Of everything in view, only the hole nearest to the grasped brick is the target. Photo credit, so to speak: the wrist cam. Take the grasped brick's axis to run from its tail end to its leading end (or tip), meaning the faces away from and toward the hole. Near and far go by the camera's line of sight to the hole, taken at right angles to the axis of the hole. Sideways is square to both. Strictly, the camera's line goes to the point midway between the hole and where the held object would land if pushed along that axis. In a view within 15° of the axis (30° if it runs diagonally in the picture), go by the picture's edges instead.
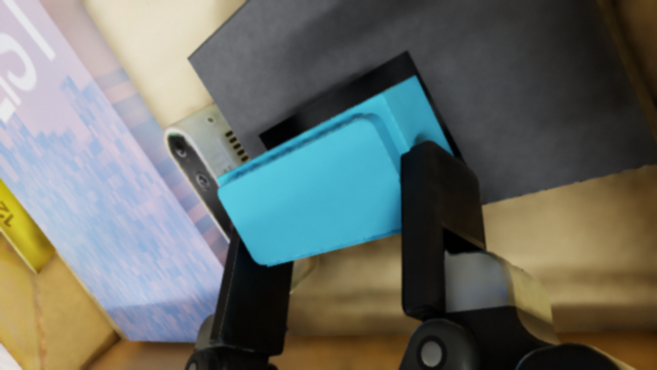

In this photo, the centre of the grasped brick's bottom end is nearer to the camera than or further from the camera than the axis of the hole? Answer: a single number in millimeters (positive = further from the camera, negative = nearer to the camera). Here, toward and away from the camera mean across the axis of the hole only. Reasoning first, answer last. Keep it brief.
Leading end at [348, 170], hole at [348, 149]
Gap along the axis ≈ 12.3 mm
Pushed straight in, it lands at [368, 152]
Its miss has a component of 12.7 px nearer to the camera
Scale that way ≈ 2.41 px/mm
Offset = 12.7 / 2.41 = 5.3 mm
=> -5.3

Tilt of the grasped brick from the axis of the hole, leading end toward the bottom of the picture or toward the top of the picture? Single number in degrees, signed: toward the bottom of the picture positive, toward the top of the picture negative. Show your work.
Leading end at [348, 170]
20 mm back along its center line: [310, 198]
If it were straight, that would be at [309, 204]
The difference has a component of 4.5 px toward the top of the picture
At about 3.8 px/mm, that's 4.5 / 3.8 = 1.2 mm
Its tail end leans asin(1.2 / 20) = 3° that way, so its leading end points toward the bottom of the picture
=> +3

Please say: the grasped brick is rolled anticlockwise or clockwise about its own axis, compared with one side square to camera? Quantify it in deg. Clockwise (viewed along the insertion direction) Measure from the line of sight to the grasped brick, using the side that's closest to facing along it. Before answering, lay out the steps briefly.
Across its leading end, its midline runs from [323, 122] to [372, 217]
Square to the camera, that would run from [316, 127] to [380, 213]
So it's rolled about 12° clockwise
=> 12° clockwise

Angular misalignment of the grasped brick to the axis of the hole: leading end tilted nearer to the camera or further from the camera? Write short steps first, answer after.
If it were straight, the grasped brick would be seen about 43° from end-on
It's seen about 38° from end-on
Its tail end leans 43 - 38 = 5° nearer to the camera, so its leading end points further from the camera
=> further

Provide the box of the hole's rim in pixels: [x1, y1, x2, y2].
[258, 49, 468, 217]

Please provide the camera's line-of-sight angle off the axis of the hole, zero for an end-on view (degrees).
41

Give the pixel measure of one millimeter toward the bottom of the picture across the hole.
3.1

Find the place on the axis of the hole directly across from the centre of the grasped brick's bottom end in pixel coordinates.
[328, 166]

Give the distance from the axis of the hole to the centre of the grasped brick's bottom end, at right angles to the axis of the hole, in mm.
7.1

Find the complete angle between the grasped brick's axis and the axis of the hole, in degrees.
6
